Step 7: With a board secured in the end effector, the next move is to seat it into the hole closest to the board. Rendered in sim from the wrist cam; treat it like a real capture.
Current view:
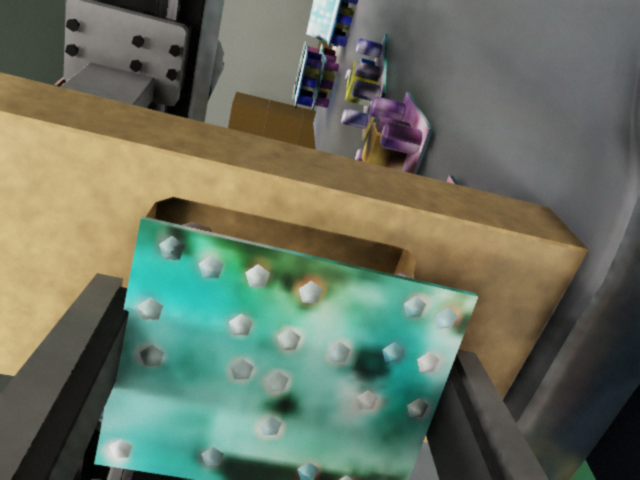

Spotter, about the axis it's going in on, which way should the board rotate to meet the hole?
Counterclockwise
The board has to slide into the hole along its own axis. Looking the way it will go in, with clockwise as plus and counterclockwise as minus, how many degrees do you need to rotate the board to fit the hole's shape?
-1.8°
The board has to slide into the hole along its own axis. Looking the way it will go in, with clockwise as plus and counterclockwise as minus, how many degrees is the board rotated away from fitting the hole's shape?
+1.8°
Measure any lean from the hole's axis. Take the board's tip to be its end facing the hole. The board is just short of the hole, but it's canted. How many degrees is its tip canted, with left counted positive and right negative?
+2.1°
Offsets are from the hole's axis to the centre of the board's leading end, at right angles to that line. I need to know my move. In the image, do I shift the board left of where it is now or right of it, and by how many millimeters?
Left of it, 2 mm
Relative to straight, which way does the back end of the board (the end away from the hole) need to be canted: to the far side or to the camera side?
Far side
